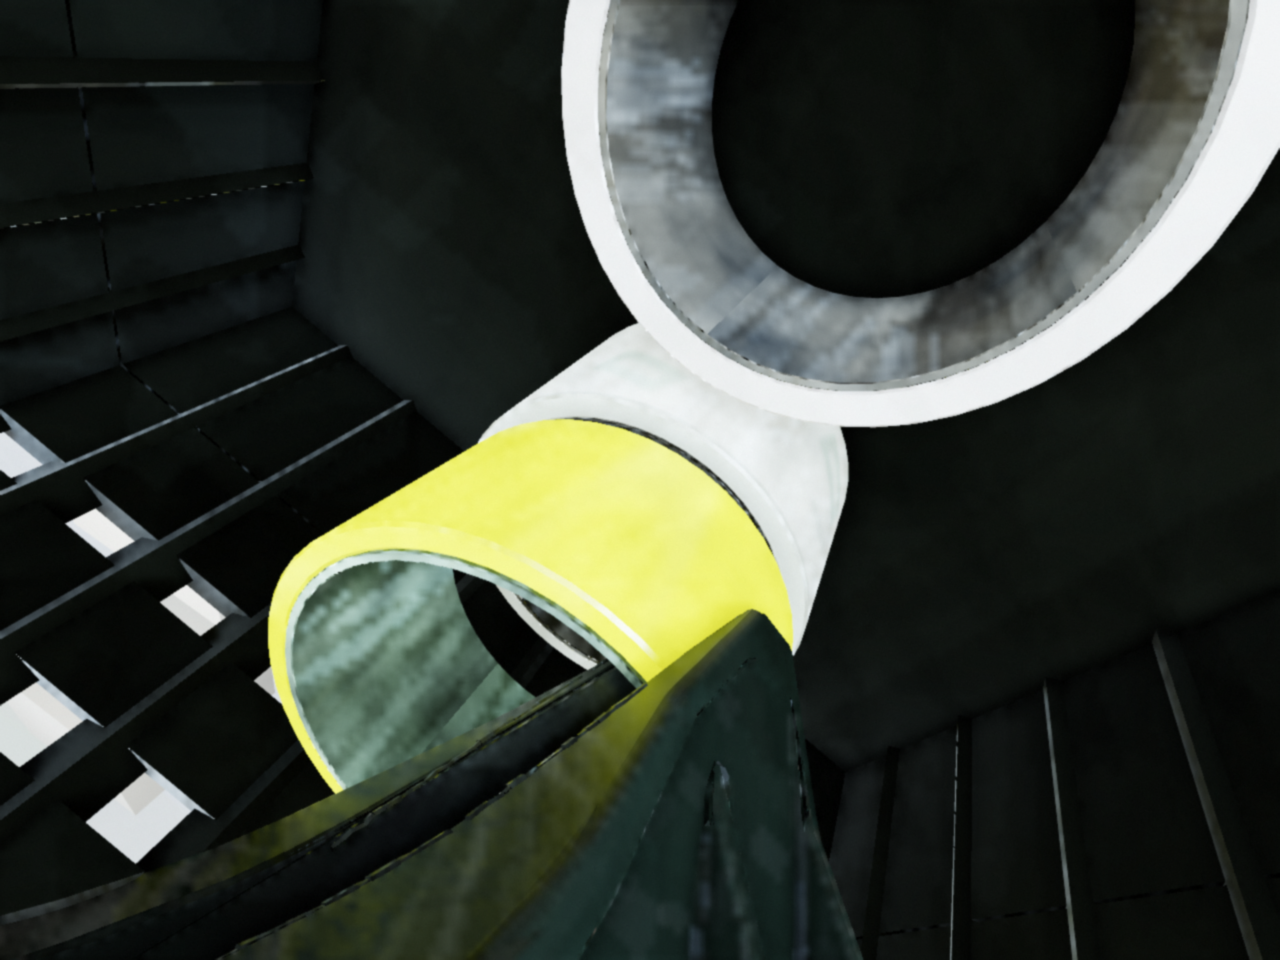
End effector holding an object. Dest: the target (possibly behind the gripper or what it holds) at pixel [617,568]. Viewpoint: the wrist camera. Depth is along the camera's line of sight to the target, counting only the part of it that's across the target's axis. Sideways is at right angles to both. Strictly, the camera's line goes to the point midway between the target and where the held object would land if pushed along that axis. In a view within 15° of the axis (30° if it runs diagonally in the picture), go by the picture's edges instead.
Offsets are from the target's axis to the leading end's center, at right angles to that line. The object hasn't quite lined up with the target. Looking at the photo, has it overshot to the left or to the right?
It has overshot to the right.

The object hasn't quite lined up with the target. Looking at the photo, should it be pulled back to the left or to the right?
It should be pulled back to the left.

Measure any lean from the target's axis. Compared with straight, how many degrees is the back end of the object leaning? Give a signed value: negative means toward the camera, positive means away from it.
-9°

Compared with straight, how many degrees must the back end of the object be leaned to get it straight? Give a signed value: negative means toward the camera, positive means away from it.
+9°

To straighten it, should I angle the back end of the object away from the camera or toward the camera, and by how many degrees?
Away from the camera, 9 degrees
